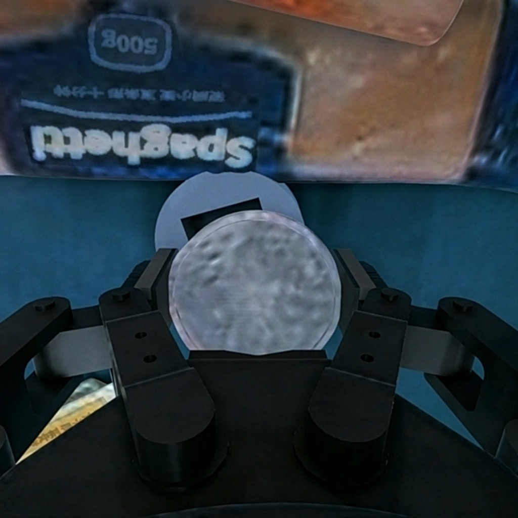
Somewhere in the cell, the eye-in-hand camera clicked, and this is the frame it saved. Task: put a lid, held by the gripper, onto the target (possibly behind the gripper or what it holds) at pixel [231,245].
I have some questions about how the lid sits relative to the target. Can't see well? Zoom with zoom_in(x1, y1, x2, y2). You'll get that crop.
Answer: zoom_in(90, 160, 390, 460)
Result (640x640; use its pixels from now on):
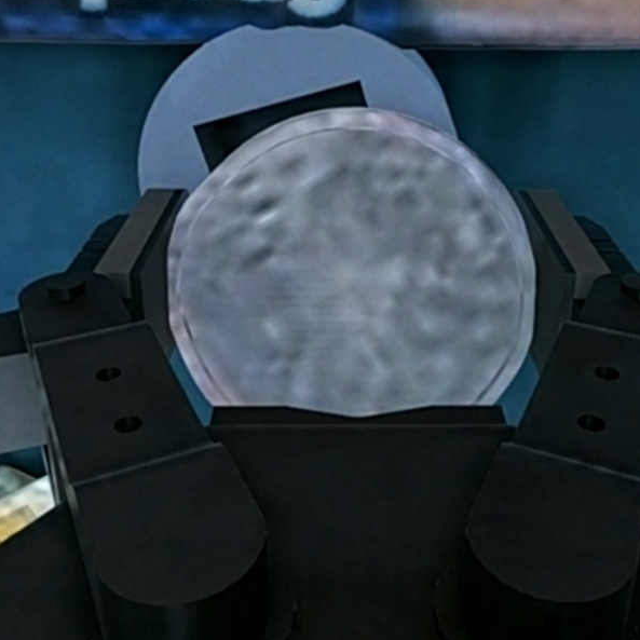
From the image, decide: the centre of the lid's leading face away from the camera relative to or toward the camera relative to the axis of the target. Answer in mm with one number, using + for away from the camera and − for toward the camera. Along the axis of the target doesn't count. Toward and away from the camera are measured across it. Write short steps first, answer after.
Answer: Leading end at (350, 286), target at (301, 182)
Gap along the axis ≈ 15.2 mm
Pushed straight on, it lands at (352, 248)
Its miss has a component of 58.3 px away from the camera
Scale that way ≈ 5.0 px/mm
Offset = 58.3 / 5.0 = 11.7 mm
So: 11.7
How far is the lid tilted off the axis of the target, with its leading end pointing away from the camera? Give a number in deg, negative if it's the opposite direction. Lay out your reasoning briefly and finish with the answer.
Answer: Leading end at (350, 286)
10 mm back along its center line: (351, 303)
If it were straight, that would be at (348, 314)
The difference has a component of 11.1 px toward the camera
At about 5.55 px/mm, that's 11.1 / 5.55 = 2.0 mm
Its back end leans asin(2.0 / 10) = 12° that way, so its leading end points away from the camera
So: 12
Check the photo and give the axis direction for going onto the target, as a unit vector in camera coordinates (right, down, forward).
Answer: [0.02, -0.38, 0.93]
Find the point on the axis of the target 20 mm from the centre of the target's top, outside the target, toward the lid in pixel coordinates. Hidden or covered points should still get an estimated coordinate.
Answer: (291, 226)
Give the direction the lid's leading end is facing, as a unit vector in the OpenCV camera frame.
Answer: [-0.02, -0.19, 0.98]
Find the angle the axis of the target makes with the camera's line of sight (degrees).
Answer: 21
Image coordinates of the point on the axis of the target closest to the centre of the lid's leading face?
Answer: (293, 214)
